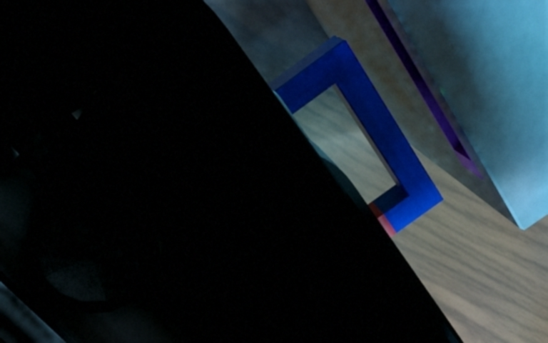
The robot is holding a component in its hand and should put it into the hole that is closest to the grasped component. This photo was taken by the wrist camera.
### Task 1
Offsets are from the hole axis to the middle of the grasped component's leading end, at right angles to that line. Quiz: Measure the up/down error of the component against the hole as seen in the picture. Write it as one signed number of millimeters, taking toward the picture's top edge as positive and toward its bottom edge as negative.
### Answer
-4.8 mm
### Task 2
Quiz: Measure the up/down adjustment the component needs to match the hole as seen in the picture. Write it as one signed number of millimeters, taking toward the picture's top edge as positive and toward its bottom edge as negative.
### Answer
+4.8 mm
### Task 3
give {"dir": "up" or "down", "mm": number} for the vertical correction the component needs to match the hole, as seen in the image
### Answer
{"dir": "up", "mm": 4.8}
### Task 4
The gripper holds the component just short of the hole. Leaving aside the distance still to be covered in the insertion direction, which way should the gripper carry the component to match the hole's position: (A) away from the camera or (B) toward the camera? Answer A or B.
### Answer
B
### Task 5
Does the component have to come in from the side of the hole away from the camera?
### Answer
Yes
